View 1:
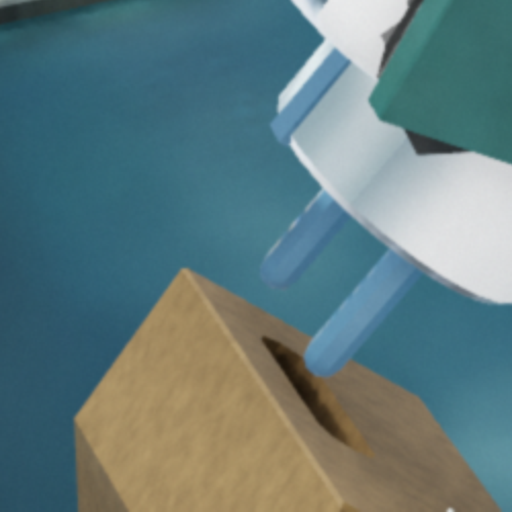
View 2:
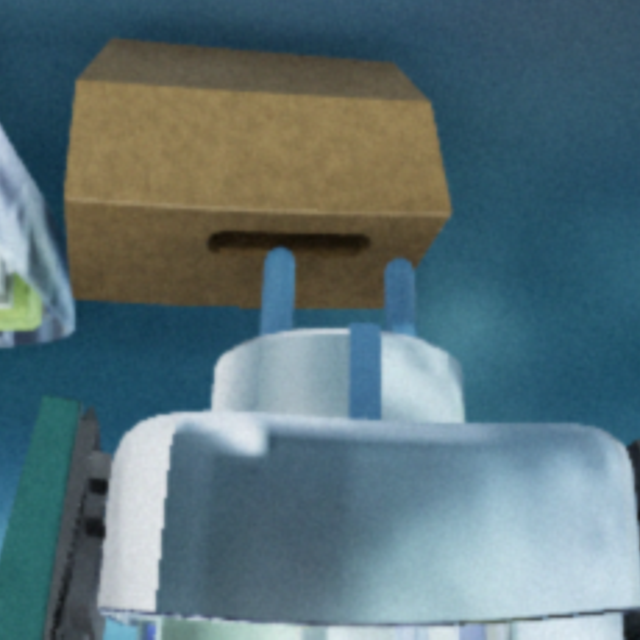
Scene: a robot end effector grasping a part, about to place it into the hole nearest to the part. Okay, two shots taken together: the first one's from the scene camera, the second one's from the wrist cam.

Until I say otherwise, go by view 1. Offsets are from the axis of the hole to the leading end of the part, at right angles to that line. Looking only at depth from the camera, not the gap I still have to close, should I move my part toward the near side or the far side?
Toward the near side.
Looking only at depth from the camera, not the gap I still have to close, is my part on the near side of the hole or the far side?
It's on the far side.
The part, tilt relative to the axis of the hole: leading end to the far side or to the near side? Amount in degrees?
4° to the far side
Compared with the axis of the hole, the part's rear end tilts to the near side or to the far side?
near side
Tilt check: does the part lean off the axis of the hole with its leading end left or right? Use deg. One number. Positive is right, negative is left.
-4
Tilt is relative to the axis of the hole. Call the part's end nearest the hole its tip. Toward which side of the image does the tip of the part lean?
Left
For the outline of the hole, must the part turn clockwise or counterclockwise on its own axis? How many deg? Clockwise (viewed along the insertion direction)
2° clockwise
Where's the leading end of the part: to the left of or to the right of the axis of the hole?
left
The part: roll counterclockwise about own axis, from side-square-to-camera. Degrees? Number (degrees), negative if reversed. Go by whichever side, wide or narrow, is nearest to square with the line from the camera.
33
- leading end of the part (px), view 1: (290, 326)
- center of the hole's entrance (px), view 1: (317, 395)
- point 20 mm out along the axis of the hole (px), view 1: (418, 256)
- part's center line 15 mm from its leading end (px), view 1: (371, 230)
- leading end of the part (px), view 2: (340, 255)
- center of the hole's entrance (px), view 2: (289, 245)
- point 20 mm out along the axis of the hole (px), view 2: (298, 359)
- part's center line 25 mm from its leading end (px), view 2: (338, 406)
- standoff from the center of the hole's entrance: 4 mm
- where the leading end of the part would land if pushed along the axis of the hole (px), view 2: (338, 234)
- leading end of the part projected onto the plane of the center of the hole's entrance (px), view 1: (270, 353)
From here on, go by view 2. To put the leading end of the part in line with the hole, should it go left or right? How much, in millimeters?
8 mm left
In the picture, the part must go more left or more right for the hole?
More left
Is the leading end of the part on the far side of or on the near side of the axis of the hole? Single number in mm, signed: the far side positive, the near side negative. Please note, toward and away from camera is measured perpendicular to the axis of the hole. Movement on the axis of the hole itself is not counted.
-2
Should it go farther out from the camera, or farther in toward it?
Farther out from the camera, 2 mm.
